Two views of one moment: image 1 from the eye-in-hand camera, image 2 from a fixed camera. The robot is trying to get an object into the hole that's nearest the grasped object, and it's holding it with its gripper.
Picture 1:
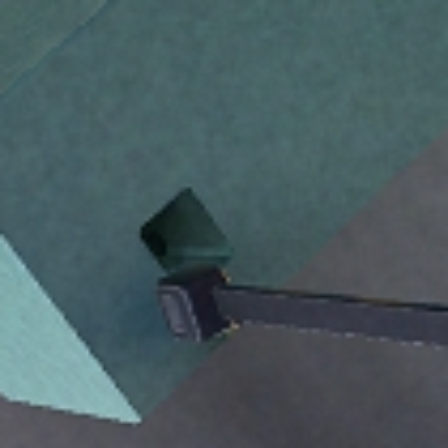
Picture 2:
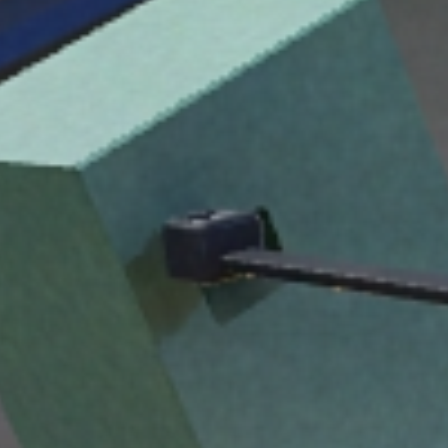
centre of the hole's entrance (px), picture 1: [187, 242]
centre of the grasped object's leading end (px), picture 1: [180, 301]
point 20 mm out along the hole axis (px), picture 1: [317, 249]
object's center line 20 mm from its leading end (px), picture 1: [314, 316]
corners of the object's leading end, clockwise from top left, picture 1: [149, 281], [190, 261], [211, 321], [170, 341]
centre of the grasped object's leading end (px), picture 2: [191, 242]
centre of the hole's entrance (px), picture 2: [241, 265]
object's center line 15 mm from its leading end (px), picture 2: [324, 261]
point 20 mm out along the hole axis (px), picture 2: [425, 288]
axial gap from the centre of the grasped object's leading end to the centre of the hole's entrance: 0.0005 m
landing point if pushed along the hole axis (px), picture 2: [187, 242]
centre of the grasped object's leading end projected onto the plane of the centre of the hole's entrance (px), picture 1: [177, 301]
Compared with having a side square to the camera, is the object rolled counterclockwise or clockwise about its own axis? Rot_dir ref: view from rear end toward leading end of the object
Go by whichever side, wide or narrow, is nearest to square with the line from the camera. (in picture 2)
counterclockwise
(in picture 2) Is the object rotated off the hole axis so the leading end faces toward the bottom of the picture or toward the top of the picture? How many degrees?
up, 1°
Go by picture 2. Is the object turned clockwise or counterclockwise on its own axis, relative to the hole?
clockwise
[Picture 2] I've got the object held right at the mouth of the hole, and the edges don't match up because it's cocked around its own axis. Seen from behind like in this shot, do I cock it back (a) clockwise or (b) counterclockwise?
b
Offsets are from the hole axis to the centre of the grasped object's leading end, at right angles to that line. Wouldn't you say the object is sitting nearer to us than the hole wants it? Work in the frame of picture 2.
Yes
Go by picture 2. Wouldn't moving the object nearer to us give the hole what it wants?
No
